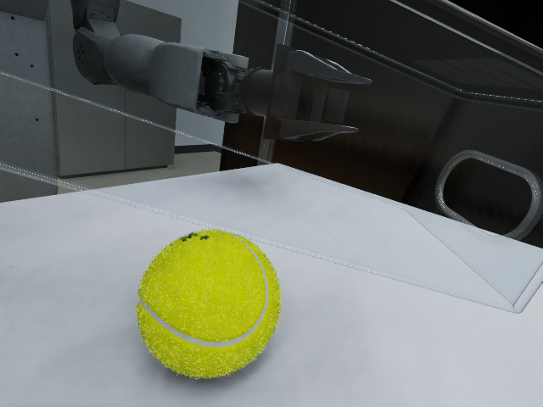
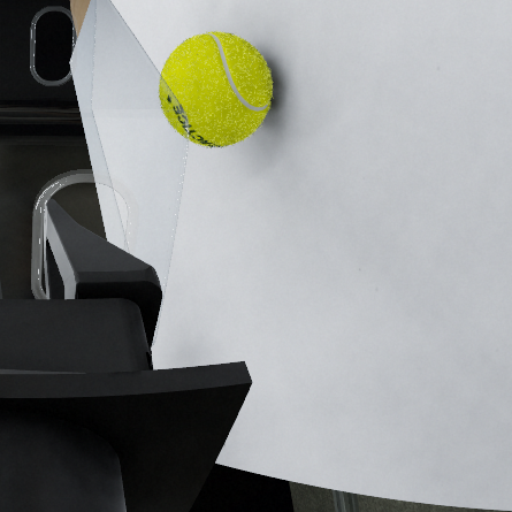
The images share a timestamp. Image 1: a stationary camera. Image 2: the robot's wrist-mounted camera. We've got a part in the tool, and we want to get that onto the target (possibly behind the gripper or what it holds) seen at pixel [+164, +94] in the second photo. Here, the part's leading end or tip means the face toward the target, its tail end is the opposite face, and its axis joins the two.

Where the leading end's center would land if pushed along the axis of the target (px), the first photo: (195, 233)
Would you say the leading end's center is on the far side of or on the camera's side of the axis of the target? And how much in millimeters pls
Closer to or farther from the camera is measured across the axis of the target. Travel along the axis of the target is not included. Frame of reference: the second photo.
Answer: 8 mm to the camera's side
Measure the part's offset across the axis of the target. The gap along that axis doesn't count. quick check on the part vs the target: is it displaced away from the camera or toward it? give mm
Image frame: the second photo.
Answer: toward the camera, 8 mm
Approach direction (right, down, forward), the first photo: [-0.16, 0.93, 0.34]
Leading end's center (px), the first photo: (201, 169)
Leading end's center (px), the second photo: (120, 111)
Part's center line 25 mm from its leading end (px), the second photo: (72, 111)
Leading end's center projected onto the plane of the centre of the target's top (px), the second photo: (171, 105)
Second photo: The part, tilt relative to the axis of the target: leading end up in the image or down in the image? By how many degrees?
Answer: 7 degrees down
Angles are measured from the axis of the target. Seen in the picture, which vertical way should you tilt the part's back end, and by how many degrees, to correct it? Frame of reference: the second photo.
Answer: Down, 7°
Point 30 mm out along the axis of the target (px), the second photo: (114, 100)
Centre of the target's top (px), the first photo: (217, 239)
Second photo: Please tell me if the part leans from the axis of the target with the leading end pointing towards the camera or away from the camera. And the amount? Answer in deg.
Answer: 9 degrees towards
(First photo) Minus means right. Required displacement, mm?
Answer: -10 mm
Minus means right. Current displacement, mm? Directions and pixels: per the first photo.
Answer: 10 mm
